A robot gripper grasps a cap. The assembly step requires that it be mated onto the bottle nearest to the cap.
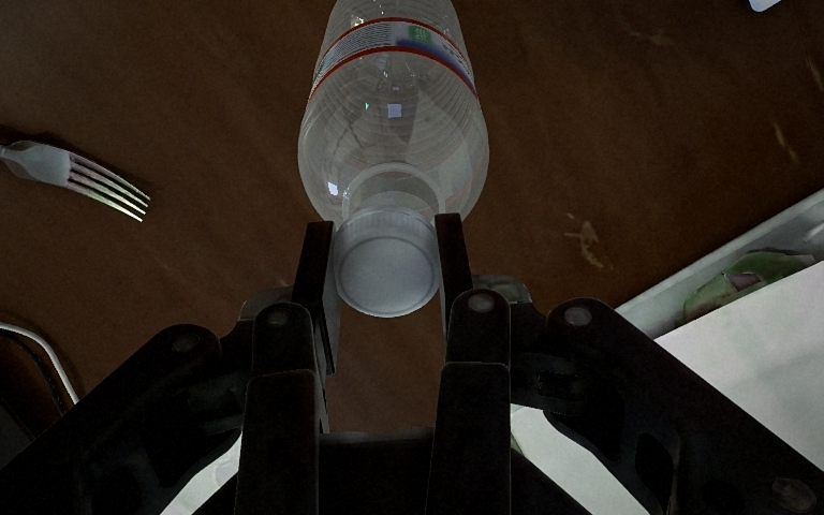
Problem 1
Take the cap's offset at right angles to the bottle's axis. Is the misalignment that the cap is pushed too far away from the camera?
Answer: Yes
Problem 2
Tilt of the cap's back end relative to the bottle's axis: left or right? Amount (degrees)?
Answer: 0°
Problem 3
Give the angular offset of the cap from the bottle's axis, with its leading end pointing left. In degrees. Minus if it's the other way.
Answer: 0
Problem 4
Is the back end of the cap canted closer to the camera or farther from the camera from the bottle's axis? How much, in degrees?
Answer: 0°
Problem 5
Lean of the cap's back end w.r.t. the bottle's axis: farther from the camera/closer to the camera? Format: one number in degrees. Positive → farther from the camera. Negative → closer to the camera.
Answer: 0
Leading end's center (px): (387, 251)
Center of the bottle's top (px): (393, 230)
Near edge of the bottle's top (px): (394, 190)
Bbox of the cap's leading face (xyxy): [332, 204, 440, 294]
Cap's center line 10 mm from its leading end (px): (386, 272)
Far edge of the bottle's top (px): (393, 268)
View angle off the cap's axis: 33°
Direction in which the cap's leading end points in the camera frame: [-0.02, -0.56, 0.83]
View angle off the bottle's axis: 32°
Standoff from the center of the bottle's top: 7.1 mm
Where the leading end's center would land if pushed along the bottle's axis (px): (387, 236)
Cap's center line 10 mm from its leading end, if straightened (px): (386, 272)
